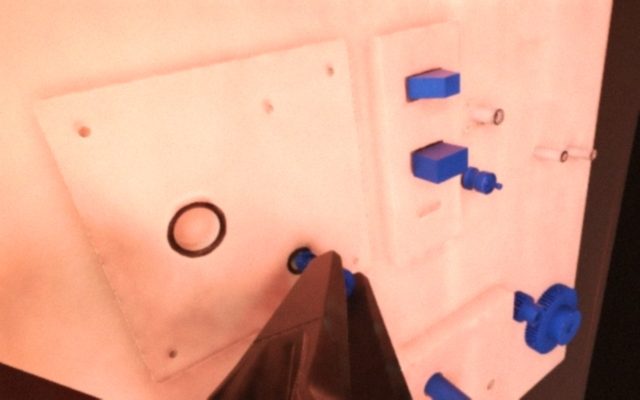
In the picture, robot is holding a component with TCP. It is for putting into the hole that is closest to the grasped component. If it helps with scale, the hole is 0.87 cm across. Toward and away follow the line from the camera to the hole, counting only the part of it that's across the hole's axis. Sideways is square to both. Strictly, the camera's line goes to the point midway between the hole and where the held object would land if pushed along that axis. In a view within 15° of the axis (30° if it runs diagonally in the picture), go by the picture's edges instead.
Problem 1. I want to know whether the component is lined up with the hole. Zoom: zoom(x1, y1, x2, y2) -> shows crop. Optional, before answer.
zoom(240, 200, 340, 300)
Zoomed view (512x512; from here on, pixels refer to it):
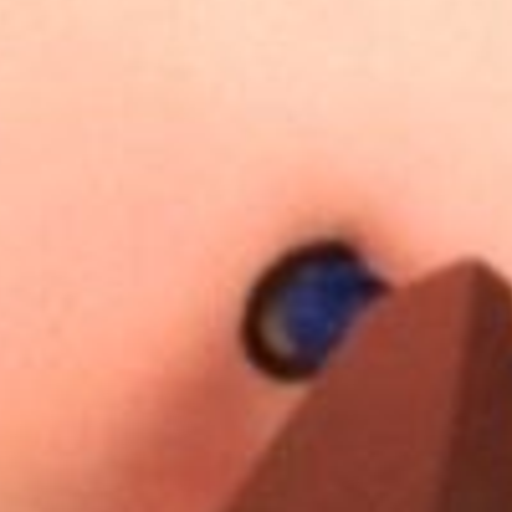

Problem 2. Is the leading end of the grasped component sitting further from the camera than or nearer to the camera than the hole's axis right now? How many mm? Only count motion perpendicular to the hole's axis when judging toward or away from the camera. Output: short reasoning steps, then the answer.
Leading end at [329, 306], hole at [307, 311]
Gap along the axis ≈ 14.0 mm
Pushed straight in, it lands at [246, 240]
Its miss has a component of 92.3 px nearer to the camera
Scale that way ≈ 9.26 px/mm
Offset = 92.3 / 9.26 = 10.0 mm
=> nearer, 10.0 mm

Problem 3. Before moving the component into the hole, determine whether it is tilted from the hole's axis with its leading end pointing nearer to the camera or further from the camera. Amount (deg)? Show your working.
Leading end at [329, 306]
10 mm back along its center line: [389, 351]
If it were straight, that would be at [396, 359]
The difference has a component of 10.7 px nearer to the camera
At about 10.07 px/mm, that's 10.7 / 10.07 = 1.1 mm
Its rear end leans asin(1.1 / 10) = 6° that way, so its leading end points further from the camera
=> further, 6°

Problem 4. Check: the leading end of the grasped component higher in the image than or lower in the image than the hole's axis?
higher
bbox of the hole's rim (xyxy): [263, 264, 350, 358]
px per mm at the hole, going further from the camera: 9.0
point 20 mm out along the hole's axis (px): [432, 412]
